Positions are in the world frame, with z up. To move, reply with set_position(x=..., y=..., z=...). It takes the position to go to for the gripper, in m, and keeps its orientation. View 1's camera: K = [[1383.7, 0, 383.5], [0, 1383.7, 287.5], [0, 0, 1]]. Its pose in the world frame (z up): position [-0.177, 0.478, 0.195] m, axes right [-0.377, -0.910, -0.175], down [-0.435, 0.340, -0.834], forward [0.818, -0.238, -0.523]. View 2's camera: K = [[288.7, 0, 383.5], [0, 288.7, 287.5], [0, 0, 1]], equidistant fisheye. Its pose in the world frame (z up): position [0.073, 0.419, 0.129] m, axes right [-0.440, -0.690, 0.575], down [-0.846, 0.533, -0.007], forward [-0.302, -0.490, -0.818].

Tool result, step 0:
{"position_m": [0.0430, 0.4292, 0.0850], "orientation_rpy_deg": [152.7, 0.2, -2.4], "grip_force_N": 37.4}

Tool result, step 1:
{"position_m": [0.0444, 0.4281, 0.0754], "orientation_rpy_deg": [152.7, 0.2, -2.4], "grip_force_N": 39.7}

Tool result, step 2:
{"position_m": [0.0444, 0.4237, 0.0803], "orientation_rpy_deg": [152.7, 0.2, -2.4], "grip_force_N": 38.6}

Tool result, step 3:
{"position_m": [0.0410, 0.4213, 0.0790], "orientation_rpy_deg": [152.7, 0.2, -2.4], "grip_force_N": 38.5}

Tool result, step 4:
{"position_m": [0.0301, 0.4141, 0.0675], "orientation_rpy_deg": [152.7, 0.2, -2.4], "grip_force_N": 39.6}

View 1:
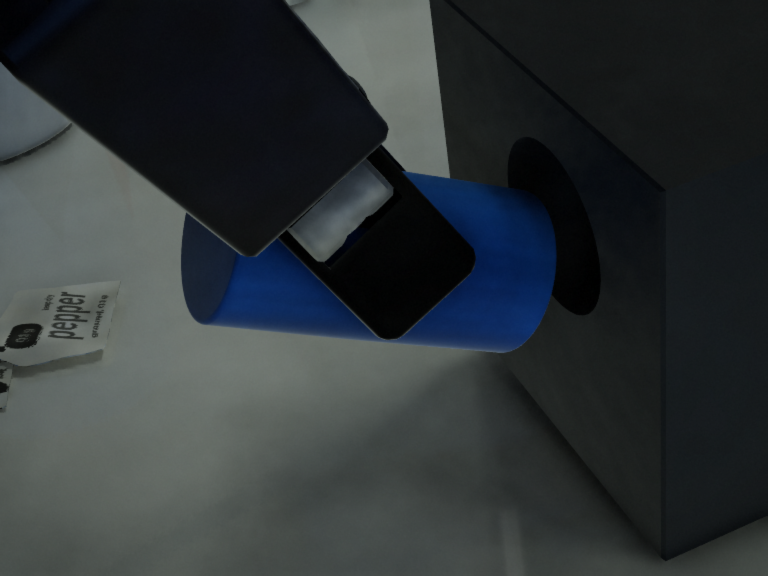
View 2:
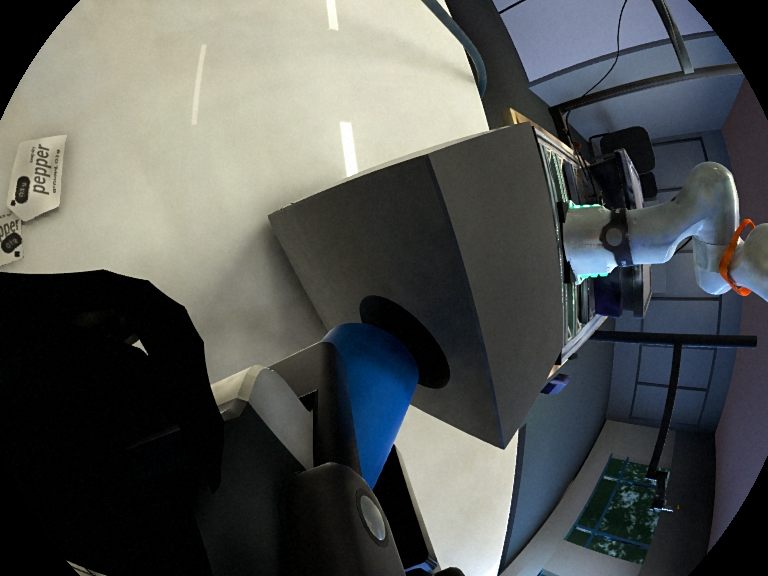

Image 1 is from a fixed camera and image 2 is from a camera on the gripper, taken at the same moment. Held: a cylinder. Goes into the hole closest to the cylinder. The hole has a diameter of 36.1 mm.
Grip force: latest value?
39.6 N

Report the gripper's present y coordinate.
0.4141
